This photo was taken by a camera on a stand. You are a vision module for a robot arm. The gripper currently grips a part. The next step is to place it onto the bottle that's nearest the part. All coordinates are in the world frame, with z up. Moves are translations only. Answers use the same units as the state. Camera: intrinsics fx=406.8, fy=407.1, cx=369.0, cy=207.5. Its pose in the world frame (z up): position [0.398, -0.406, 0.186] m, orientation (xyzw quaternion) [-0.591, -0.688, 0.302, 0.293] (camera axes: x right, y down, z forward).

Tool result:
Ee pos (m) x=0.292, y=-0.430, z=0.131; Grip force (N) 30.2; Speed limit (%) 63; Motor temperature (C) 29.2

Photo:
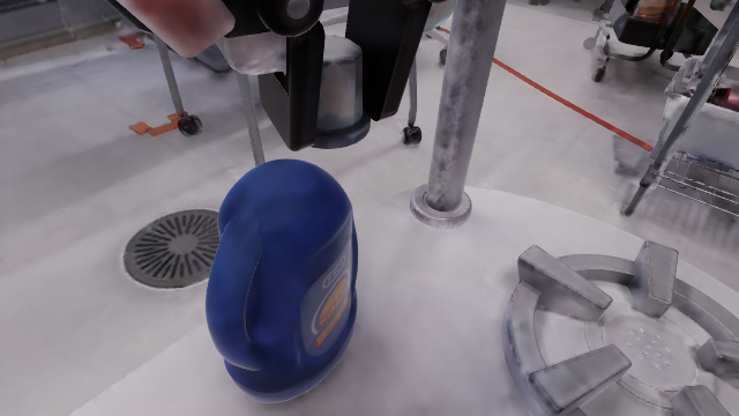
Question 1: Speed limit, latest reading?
63%
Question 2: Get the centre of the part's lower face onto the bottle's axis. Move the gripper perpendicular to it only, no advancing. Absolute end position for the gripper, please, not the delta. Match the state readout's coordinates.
x=0.291, y=-0.447, z=0.131
